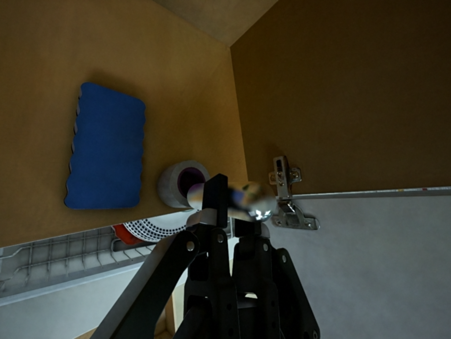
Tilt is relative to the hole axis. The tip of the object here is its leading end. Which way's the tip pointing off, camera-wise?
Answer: Away from the camera.
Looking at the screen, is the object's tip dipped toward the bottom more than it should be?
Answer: No
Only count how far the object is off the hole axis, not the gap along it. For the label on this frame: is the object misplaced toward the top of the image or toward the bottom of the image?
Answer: Bottom
